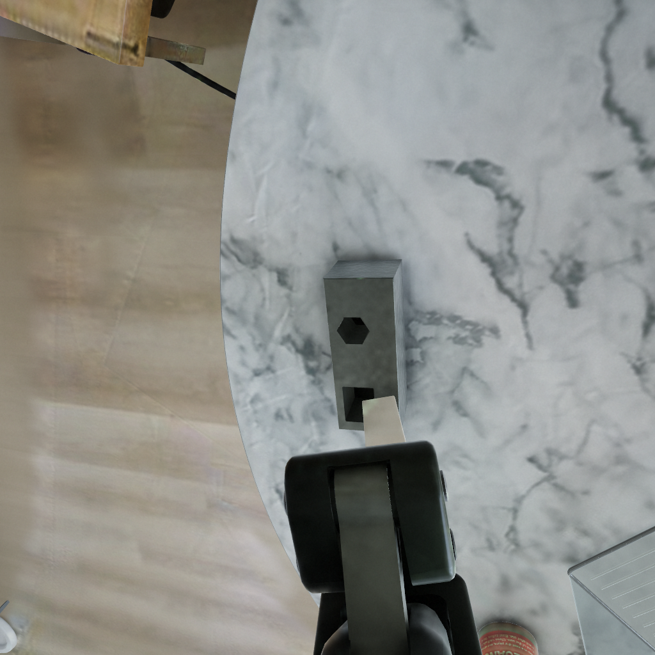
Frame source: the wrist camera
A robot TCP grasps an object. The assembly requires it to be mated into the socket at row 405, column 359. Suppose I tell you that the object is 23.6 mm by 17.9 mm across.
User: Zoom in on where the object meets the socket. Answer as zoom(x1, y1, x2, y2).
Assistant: zoom(300, 340, 460, 500)
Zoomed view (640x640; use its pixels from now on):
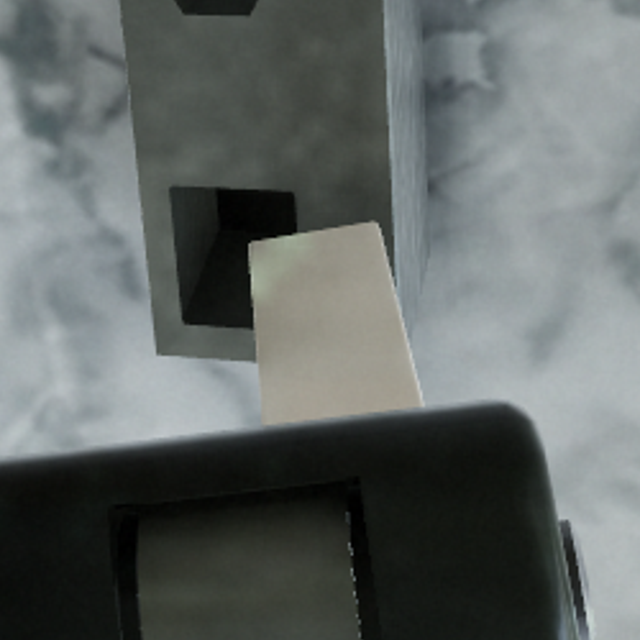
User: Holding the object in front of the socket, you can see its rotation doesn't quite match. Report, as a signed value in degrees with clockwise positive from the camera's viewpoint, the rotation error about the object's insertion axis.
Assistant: -7 degrees
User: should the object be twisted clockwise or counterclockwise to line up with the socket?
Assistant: clockwise
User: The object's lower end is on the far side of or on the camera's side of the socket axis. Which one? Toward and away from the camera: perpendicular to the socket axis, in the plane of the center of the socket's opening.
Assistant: Camera's side
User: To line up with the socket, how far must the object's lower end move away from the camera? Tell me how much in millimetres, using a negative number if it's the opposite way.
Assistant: +9.6
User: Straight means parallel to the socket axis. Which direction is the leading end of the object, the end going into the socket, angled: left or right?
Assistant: left
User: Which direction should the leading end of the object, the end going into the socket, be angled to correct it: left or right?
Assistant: right
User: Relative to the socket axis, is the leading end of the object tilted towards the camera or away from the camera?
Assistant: Away
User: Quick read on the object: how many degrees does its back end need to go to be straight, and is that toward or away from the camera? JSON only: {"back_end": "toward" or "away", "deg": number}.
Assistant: {"back_end": "away", "deg": 15}
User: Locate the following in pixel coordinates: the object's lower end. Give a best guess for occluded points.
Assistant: [326, 309]
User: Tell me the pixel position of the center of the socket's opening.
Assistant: [236, 259]
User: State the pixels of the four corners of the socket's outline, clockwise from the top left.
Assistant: [168, 185], [294, 191], [304, 333], [182, 324]
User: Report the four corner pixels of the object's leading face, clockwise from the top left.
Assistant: [247, 240], [377, 218], [405, 378], [276, 398]
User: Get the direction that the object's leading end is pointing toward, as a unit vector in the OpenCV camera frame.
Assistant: [0.04, -0.21, 0.98]
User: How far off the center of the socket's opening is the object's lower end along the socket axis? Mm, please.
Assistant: 17.9 mm
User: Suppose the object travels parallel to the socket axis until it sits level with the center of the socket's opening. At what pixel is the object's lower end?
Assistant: [346, 240]
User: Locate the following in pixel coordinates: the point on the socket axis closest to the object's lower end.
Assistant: [211, 328]
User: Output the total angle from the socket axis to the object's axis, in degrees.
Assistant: 18
